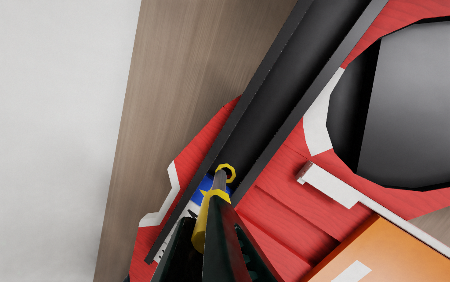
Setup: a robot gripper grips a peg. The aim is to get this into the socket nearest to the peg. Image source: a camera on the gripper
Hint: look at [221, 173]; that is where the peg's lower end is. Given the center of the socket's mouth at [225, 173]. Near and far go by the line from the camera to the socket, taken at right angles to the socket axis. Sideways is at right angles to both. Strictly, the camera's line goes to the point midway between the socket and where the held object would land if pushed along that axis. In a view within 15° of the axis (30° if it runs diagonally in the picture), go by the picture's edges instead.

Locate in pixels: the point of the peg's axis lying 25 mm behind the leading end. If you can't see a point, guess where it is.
[217, 194]
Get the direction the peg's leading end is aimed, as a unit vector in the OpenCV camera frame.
[0.06, -0.33, 0.94]
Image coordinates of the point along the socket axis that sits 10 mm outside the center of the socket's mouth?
[222, 178]
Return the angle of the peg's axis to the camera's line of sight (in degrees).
33°
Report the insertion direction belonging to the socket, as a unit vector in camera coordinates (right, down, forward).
[0.22, -0.15, 0.96]
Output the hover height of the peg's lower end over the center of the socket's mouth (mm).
10.0 mm
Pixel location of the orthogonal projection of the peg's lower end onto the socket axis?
[222, 178]
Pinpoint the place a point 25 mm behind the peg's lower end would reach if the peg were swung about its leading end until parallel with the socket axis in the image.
[211, 187]
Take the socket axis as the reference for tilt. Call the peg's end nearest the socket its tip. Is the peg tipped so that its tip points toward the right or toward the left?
Its tip points toward the left.
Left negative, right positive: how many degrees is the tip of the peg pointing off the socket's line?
-13°
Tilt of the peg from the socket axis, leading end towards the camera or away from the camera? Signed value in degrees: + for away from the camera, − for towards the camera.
-5
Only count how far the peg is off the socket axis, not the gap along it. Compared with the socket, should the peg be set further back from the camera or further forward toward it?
Further back
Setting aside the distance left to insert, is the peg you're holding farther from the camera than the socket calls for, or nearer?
Nearer
